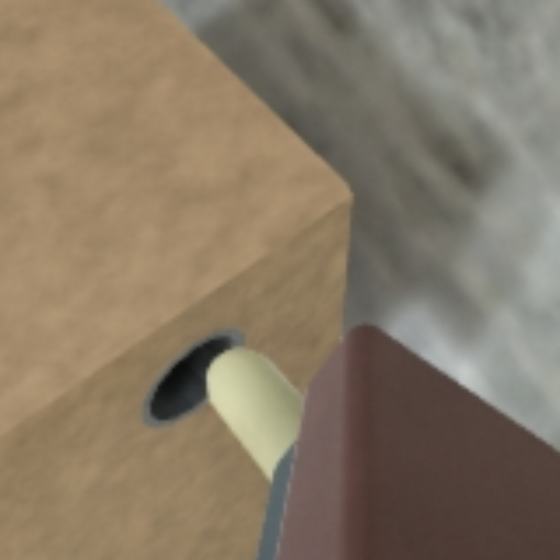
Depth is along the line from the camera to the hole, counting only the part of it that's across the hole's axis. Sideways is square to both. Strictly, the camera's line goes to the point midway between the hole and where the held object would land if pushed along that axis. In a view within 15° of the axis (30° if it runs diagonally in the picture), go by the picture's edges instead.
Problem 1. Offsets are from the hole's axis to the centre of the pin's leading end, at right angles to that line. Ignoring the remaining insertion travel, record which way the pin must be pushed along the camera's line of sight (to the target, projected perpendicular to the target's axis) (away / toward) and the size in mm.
Away, 7.1 mm

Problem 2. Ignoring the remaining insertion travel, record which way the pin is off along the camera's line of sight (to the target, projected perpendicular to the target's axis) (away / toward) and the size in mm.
Toward, 7.1 mm

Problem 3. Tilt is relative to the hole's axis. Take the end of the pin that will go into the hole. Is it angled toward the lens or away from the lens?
Away from the lens

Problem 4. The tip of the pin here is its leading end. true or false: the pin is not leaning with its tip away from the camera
false

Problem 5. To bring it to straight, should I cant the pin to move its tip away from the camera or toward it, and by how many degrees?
Tip toward the camera, 8°
